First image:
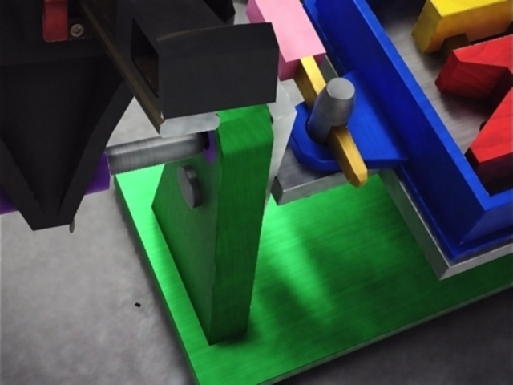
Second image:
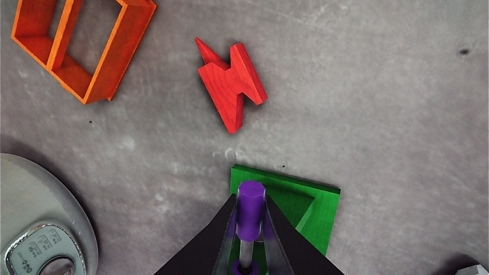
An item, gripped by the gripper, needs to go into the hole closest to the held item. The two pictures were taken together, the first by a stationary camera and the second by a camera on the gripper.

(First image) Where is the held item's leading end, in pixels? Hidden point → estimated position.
(200, 141)
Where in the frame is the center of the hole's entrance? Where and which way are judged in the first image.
(203, 132)
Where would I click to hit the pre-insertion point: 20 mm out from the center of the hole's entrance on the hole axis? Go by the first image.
(136, 153)
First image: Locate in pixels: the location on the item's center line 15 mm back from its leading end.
(151, 152)
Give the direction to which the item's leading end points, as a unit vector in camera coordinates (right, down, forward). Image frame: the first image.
[0.89, -0.23, 0.39]
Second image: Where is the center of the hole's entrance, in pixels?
(245, 268)
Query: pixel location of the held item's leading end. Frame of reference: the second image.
(245, 264)
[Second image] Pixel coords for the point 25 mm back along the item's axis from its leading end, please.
(247, 237)
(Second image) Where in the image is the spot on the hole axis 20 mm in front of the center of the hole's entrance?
(246, 244)
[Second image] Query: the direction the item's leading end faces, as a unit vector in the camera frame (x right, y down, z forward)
[-0.06, 0.87, 0.48]
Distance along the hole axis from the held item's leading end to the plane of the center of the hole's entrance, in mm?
0.8 mm
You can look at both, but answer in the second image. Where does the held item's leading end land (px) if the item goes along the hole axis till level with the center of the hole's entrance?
(245, 265)
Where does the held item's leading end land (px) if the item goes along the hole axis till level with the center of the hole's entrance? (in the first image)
(203, 140)
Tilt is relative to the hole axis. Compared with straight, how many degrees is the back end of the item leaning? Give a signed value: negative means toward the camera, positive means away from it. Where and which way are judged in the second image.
-6°
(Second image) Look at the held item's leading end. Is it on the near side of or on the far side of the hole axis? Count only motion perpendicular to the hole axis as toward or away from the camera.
Far side
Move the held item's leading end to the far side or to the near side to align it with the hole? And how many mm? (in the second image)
2.8 mm to the near side
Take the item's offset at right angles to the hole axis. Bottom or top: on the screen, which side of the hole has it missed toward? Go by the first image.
bottom
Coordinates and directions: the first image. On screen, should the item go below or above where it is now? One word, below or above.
above
